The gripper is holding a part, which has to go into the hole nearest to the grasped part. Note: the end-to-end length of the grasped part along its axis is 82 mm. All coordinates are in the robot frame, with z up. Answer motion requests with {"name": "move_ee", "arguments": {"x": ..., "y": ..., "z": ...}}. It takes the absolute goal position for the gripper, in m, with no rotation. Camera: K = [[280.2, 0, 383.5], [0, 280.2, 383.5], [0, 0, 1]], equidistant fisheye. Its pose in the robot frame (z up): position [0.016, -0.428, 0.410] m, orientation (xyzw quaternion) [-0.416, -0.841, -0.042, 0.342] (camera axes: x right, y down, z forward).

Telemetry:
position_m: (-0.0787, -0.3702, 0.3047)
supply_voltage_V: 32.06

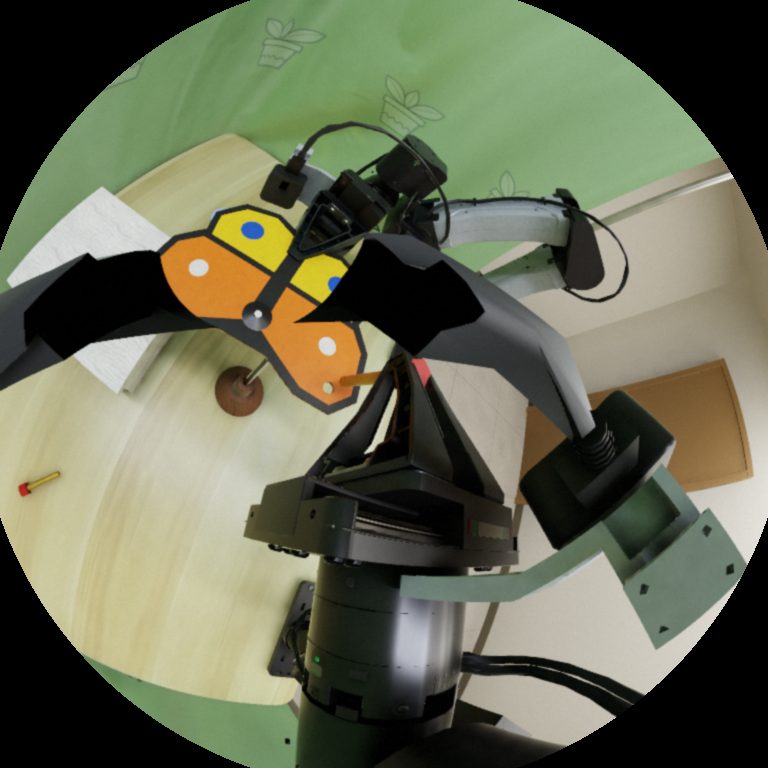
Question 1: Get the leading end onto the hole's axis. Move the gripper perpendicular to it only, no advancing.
{"name": "move_ee", "arguments": {"x": -0.0750, "y": -0.3725, "z": 0.3047}}
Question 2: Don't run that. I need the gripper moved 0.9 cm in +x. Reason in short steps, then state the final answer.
Now at (-0.0787, -0.3702, 0.3047)
Move by (0.0090, 0.0000, 0.0000)
x: -0.0787 + 0.0090 = -0.0697
y: -0.3702 + 0.0000 = -0.3702
z: 0.3047 + 0.0000 = 0.3047
So: {"name": "move_ee", "arguments": {"x": -0.0697, "y": -0.3702, "z": 0.3047}}
